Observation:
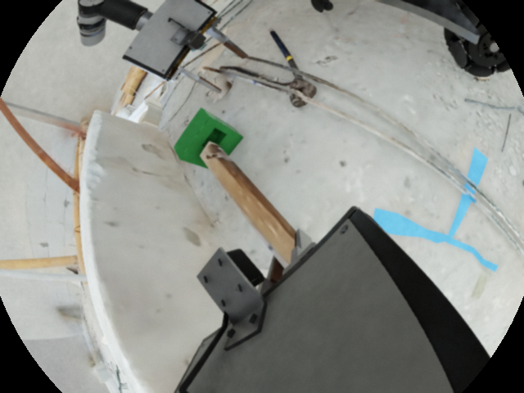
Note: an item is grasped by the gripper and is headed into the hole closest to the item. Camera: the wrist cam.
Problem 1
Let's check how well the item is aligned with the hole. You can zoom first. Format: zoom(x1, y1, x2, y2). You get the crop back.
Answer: zoom(170, 100, 270, 200)
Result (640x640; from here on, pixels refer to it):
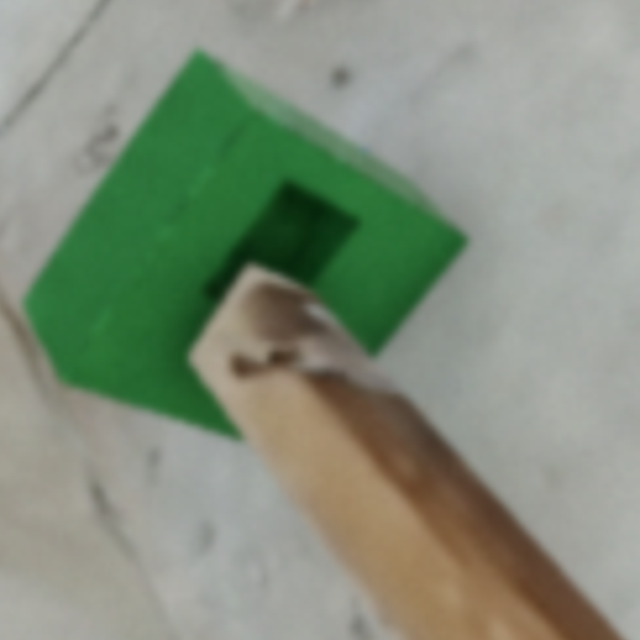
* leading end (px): x=249, y=322
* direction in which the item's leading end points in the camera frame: [-0.56, -0.67, 0.49]
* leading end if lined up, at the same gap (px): x=288, y=263
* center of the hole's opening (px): x=282, y=256

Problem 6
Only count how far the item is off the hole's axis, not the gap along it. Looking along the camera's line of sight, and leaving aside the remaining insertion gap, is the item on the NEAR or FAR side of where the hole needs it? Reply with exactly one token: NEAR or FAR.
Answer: FAR

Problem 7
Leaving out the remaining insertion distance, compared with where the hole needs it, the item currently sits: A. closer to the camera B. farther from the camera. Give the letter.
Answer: B
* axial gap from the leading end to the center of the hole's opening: 3 mm

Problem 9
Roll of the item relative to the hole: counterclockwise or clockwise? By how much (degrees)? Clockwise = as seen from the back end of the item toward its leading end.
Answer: counterclockwise, 1°
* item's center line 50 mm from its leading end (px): x=344, y=450
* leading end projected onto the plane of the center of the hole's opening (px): x=243, y=315
